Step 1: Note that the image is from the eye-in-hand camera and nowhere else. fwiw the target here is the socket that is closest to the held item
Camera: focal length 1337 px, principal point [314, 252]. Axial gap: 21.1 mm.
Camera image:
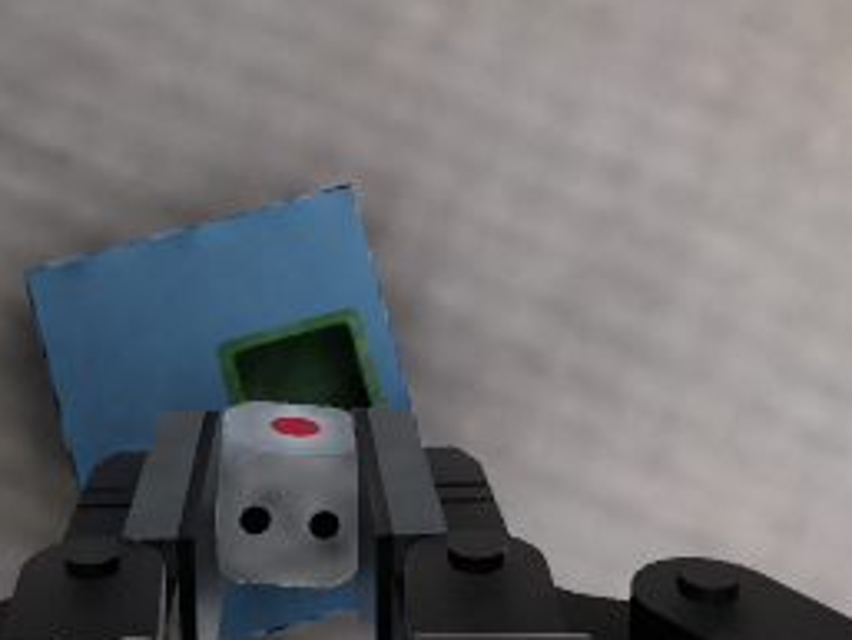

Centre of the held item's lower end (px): [288, 464]
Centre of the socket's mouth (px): [305, 396]
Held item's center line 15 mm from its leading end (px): [289, 521]
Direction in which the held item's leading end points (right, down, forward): [-0.03, -0.26, 0.96]
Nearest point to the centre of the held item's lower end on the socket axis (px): [306, 400]
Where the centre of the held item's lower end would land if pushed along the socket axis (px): [288, 453]
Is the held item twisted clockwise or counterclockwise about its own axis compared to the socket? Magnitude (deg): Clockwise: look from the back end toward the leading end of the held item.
Clockwise, 20 deg
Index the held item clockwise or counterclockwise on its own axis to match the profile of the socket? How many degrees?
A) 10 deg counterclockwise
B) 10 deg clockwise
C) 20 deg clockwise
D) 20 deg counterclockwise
D
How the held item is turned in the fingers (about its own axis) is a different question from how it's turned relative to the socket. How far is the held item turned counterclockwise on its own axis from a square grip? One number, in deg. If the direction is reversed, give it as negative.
-6
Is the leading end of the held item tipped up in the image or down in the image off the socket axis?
Up
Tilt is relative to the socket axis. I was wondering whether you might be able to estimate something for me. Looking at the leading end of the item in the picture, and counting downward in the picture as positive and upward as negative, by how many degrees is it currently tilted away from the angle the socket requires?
-20°
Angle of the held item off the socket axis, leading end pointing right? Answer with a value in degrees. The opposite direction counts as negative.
-1
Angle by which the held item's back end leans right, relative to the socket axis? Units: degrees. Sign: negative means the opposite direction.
1
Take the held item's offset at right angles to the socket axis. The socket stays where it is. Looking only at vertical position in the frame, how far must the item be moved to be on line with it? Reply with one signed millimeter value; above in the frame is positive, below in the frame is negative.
+8 mm
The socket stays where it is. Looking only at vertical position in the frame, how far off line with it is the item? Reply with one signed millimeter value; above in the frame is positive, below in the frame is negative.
-8 mm
